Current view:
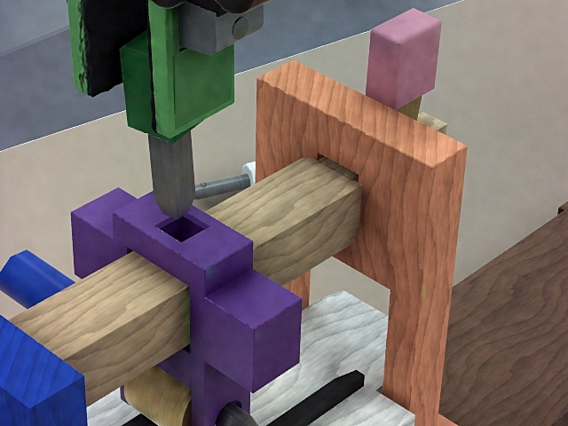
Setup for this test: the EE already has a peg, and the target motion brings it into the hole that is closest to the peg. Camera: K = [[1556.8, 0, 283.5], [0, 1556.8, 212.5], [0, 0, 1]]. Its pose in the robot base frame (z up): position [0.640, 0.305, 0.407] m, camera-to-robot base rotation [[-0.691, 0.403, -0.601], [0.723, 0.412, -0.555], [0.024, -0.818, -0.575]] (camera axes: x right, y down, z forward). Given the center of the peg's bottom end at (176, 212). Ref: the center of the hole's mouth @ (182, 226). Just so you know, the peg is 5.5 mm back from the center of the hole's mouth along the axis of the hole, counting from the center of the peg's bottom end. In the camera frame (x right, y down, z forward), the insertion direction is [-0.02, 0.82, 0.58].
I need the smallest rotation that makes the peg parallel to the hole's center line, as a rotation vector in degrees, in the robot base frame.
[-1, -3, 0]
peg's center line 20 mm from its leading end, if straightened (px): (175, 148)
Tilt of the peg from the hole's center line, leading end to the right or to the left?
right
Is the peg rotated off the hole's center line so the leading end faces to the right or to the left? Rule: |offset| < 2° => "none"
right
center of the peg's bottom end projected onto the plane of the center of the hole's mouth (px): (176, 229)
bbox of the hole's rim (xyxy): [157, 211, 206, 240]
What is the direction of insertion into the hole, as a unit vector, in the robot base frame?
[0.00, 0.00, -1.00]
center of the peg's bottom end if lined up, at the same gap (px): (181, 209)
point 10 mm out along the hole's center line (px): (181, 195)
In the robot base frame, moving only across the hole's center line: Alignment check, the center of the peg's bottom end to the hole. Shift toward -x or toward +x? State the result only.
-x
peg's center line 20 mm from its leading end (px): (170, 149)
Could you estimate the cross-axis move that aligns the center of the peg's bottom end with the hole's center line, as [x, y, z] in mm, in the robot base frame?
[-2.1, -0.1, 0.0]
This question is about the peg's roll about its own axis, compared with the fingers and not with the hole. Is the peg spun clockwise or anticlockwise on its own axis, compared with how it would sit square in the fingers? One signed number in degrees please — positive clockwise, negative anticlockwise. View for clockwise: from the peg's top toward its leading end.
-7
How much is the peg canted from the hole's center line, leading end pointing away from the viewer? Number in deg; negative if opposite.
2
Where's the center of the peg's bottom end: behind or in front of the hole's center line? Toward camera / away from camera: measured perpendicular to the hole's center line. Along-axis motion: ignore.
in front
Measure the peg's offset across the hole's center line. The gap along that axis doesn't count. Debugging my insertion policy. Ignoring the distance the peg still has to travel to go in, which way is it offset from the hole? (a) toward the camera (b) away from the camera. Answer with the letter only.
a
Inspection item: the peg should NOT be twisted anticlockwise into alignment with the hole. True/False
True
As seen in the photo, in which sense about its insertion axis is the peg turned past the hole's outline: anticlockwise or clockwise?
anticlockwise
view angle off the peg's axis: 53°
